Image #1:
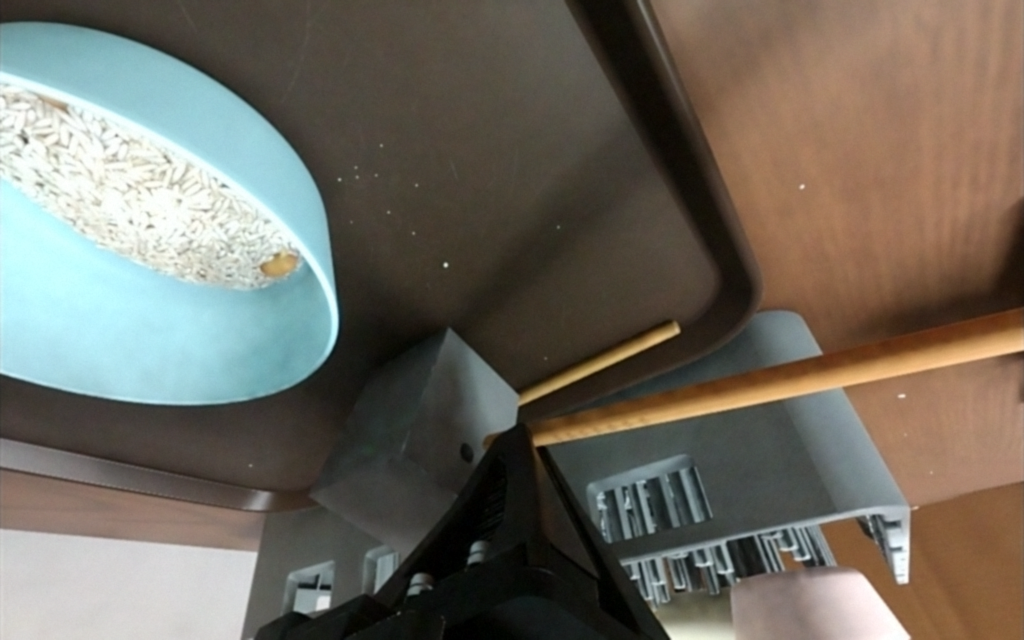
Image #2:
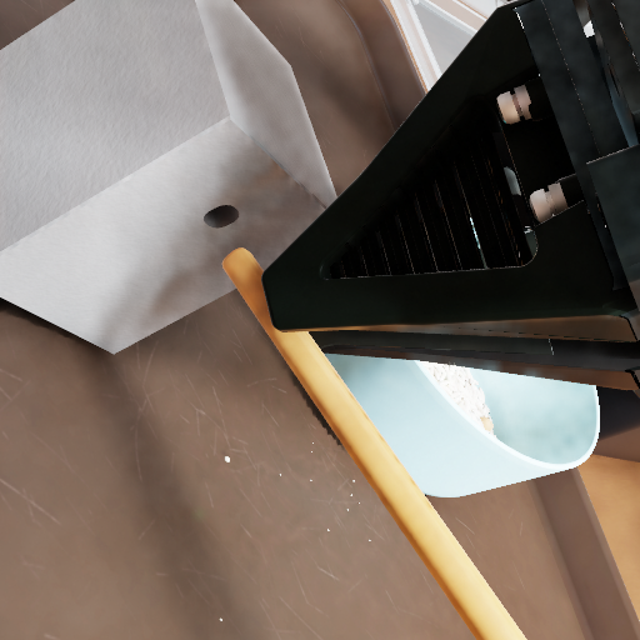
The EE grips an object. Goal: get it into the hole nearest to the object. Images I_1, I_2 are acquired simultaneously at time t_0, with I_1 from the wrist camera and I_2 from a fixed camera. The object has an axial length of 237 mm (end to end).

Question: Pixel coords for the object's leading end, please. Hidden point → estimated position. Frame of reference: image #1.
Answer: [488, 444]
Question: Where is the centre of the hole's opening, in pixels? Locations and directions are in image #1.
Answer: [467, 453]
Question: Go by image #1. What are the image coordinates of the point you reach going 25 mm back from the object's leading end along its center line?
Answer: [530, 435]
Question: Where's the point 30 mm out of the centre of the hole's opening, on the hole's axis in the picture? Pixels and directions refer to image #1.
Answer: [523, 429]
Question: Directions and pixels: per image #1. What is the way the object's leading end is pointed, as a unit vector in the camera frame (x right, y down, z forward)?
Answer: [-0.66, 0.32, 0.68]
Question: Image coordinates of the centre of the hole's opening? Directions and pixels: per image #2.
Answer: [221, 216]
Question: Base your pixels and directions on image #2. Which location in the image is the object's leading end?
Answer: [234, 257]
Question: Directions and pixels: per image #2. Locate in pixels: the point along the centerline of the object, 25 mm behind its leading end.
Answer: [290, 336]
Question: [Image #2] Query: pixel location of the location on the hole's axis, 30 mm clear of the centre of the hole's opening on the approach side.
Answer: [251, 323]
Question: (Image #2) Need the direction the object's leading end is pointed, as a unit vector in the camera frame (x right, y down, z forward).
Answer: [-0.52, -0.72, 0.46]
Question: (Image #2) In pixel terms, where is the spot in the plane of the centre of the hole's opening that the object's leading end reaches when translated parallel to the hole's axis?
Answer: [223, 216]
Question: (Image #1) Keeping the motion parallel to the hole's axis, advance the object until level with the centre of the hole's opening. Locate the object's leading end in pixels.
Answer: [466, 453]
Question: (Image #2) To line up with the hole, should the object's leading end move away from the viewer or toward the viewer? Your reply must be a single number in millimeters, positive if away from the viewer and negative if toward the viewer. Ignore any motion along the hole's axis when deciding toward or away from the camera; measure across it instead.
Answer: 0
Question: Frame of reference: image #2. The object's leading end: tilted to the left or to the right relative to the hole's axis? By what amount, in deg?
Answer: left, 16 degrees
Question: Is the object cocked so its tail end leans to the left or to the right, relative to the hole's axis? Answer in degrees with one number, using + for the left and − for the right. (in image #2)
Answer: -16
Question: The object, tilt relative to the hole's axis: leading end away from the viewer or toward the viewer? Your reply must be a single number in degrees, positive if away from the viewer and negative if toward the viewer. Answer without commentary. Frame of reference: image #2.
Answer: +1
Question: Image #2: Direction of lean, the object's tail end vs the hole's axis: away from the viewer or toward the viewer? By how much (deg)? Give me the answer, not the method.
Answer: toward, 1 degree
